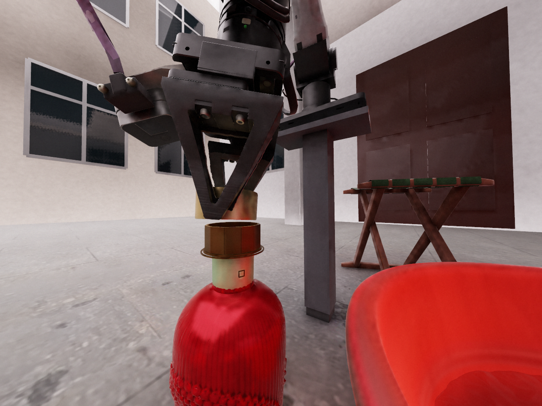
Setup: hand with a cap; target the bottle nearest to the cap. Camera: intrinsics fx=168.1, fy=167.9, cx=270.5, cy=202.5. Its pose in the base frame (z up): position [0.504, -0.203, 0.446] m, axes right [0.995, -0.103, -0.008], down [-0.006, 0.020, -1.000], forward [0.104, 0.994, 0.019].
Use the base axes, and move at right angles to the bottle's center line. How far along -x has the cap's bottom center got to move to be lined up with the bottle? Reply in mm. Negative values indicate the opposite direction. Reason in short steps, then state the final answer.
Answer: Move right ≈ 5.1 mm, along [0.99, 0.13, 0.00]
Move farther from the camera ≈ -5.3 mm, along [-0.13, 0.99, 0.00]
x: 5.1 × 0.99 + -5.3 × -0.13 = 5.7 mm
Final answer: -5.7

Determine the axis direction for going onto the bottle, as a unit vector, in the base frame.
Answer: [0.00, 0.00, -1.00]

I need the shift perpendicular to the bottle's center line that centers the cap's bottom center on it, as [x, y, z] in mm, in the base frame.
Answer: [5.8, -4.5, 0.0]

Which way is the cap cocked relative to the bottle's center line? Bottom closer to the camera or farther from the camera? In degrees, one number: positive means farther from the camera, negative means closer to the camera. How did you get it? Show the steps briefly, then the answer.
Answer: If it were straight, the cap would be seen about 86° from end-on
It's seen about 90° from end-on
Its top leans 90 - 86 = 4° farther from the camera, so its bottom points closer to the camera
Final answer: -4

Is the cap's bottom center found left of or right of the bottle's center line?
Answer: left

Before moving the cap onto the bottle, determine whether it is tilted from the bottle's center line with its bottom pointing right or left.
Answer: left

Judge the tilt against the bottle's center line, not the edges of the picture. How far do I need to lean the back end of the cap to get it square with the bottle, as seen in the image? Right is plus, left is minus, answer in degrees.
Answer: -3°

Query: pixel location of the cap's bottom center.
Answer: (226, 219)

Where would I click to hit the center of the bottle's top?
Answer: (233, 223)

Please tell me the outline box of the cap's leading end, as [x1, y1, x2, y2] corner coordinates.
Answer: [194, 218, 256, 220]

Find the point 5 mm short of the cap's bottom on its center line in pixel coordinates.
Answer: (227, 213)

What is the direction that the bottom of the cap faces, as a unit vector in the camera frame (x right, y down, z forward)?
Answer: [-0.02, 0.99, -0.10]

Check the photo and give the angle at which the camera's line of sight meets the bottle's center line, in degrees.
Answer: 84

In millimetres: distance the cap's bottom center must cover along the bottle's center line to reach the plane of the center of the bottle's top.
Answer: 3.2 mm

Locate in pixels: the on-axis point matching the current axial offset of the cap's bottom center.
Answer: (233, 219)

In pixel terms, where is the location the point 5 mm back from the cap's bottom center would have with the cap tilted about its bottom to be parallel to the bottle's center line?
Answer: (226, 213)

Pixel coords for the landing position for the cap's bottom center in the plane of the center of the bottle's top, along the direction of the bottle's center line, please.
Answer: (226, 223)

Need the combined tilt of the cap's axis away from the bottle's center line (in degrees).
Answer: 5
